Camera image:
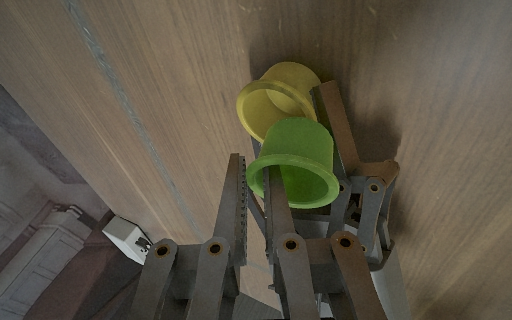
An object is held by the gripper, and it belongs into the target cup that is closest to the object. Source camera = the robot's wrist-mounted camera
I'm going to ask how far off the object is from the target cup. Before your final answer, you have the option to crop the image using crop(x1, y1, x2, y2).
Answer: crop(200, 0, 460, 260)
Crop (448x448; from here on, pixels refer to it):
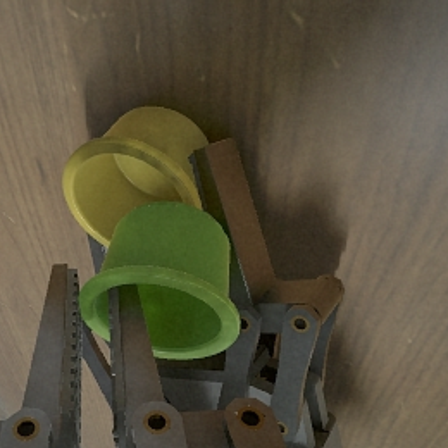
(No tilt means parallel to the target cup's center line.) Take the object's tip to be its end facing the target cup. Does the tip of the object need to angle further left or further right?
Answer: Further right
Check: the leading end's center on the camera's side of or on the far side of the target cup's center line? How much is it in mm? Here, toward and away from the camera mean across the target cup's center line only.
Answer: camera's side, 6 mm
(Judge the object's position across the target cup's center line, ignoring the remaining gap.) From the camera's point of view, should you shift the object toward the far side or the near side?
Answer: The far side
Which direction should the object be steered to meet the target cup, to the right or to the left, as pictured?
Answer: It should be steered to the left.
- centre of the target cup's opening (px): (127, 207)
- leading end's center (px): (171, 237)
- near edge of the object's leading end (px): (193, 205)
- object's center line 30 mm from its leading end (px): (157, 310)
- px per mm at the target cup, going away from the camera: 1.9
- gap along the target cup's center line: 7 mm
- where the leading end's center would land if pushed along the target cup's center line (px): (179, 224)
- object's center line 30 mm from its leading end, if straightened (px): (137, 300)
